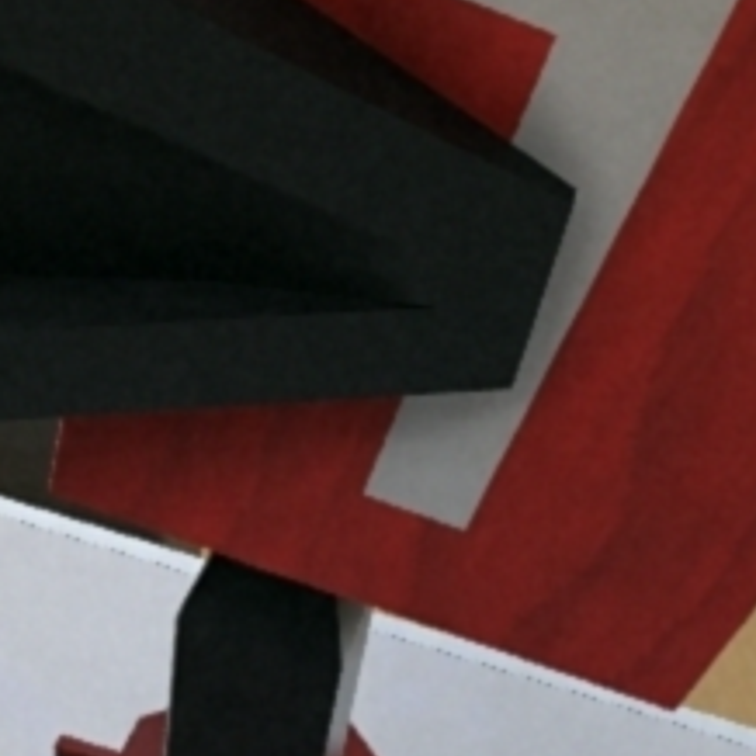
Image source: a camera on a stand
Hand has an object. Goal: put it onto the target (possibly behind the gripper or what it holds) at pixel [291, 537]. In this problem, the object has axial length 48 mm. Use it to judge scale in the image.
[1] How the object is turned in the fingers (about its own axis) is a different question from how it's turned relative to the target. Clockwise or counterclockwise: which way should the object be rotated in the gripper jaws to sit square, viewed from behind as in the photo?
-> Clockwise
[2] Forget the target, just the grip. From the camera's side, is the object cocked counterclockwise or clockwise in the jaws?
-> counterclockwise
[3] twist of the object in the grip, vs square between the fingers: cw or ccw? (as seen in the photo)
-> ccw
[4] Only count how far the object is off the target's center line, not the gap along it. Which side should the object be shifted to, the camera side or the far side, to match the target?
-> The far side, 2 mm.
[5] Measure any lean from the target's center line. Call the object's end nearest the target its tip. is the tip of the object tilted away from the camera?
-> yes
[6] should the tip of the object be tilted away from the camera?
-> no
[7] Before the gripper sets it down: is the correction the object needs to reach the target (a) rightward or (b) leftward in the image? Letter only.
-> b
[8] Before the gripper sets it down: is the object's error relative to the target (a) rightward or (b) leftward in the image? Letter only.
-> a
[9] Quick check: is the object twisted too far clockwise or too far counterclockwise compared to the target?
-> counterclockwise
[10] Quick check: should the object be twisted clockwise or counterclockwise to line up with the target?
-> clockwise
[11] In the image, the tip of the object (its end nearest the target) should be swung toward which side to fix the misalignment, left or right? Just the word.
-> right
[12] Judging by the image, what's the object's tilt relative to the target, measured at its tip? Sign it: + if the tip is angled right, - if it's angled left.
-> -9°
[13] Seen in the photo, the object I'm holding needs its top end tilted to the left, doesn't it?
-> Yes
